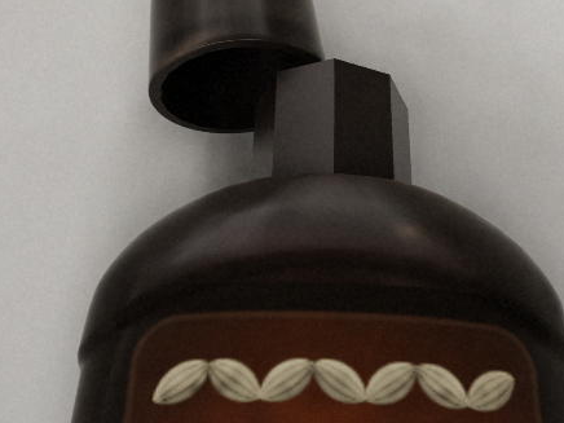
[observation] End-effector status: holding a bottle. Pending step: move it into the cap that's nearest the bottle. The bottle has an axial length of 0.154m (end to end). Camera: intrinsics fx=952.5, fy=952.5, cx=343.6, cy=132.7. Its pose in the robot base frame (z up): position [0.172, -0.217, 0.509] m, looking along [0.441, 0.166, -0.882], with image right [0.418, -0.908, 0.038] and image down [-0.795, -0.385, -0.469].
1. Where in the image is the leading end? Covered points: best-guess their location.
(331, 106)

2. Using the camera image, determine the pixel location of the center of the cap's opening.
(240, 90)

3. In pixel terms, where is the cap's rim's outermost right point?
(319, 81)

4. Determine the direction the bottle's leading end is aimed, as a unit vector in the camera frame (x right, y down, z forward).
[0.00, -0.82, 0.58]

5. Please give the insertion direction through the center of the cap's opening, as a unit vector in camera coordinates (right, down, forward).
[-0.13, -0.88, 0.46]

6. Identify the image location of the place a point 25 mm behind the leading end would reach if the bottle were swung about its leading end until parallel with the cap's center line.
(351, 242)

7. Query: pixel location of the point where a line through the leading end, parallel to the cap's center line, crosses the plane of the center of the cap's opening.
(328, 80)

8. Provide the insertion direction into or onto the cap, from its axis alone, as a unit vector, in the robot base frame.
[0.85, 0.53, 0.00]

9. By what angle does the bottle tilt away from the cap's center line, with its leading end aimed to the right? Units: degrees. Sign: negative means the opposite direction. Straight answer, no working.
7

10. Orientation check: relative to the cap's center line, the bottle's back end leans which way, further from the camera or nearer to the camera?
Nearer

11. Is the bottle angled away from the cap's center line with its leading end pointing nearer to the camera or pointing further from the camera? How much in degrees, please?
8° further

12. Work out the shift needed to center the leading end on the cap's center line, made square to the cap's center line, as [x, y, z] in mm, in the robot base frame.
[-8.2, 13.0, -0.5]

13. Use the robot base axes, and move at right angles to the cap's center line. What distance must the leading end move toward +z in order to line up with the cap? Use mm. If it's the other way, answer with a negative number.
0
